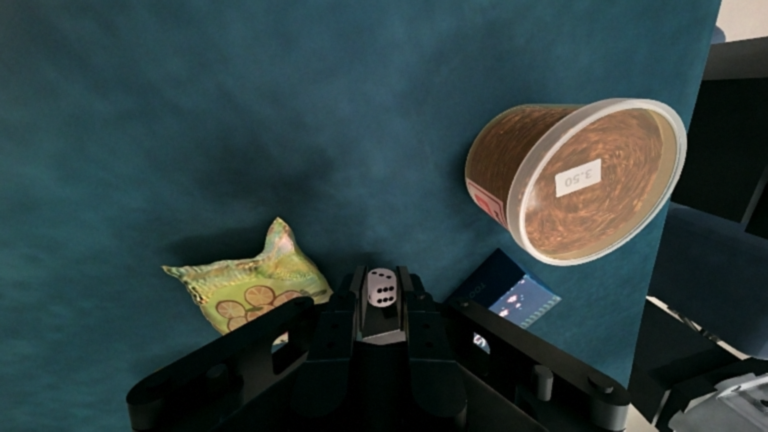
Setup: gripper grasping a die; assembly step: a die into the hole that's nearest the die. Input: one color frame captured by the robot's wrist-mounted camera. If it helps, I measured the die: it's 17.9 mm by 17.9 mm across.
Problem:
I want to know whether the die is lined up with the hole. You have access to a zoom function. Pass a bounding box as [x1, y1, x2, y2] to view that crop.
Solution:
[320, 250, 420, 350]
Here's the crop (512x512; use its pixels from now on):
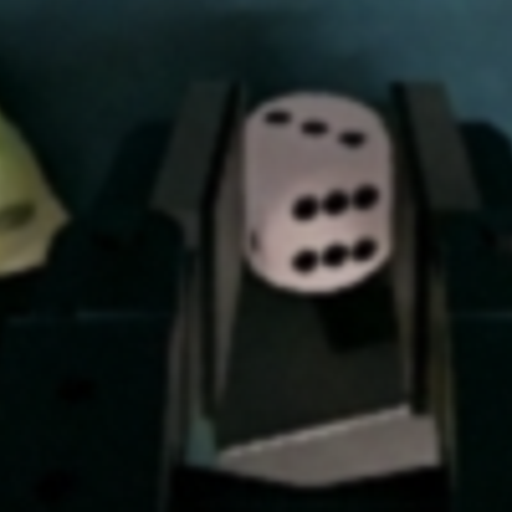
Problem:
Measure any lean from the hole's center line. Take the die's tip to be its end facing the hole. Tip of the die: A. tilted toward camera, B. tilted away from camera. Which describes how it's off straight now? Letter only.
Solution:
A
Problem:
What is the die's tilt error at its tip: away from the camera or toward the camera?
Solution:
The tip is off by 9° toward the camera.
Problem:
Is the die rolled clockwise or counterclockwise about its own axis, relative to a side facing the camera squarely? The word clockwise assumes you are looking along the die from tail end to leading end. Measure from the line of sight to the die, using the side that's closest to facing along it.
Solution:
Counterclockwise
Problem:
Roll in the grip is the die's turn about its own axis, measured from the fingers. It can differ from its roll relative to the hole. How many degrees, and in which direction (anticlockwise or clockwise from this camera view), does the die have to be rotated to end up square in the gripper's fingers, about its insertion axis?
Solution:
18°, clockwise
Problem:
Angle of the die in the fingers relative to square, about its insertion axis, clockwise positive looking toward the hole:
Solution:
-18°
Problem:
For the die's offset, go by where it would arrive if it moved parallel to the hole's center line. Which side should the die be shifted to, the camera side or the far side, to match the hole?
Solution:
The far side, 3.8 mm.
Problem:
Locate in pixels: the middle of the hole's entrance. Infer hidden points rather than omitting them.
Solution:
[378, 285]
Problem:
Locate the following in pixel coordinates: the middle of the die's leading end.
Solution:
[313, 248]
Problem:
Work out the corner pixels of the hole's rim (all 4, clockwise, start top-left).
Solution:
[295, 249], [420, 224], [467, 324], [331, 355]
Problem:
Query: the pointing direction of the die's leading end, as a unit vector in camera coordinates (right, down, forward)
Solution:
[-0.01, 0.95, 0.30]
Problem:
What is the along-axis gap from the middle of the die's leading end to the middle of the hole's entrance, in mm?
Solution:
10.4 mm
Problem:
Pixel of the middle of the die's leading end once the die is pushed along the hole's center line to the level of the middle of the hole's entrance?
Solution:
[313, 306]
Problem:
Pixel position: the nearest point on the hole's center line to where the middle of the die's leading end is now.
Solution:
[380, 228]
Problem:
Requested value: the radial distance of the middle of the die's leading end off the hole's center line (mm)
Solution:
9.6 mm
